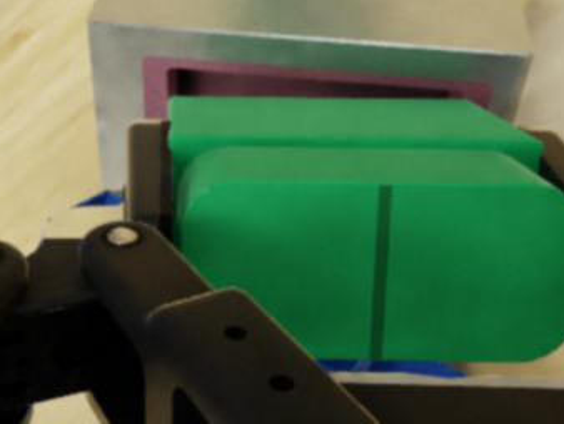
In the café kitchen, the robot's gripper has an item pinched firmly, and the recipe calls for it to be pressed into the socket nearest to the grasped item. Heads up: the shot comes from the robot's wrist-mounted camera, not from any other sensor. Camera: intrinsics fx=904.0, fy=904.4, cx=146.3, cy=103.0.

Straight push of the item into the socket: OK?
Not yet. Swing the item's tail end 9.5° to the left and 28.5° further from the camera, pivoting on its leading end. Move the item 0.26 cm to the left and 0.43 cm further from the camera. Then push it straight in.
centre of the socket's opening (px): (305, 134)
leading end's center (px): (316, 170)
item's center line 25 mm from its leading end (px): (338, 205)
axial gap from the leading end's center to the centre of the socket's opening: 1.62 cm
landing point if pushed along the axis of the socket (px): (318, 120)
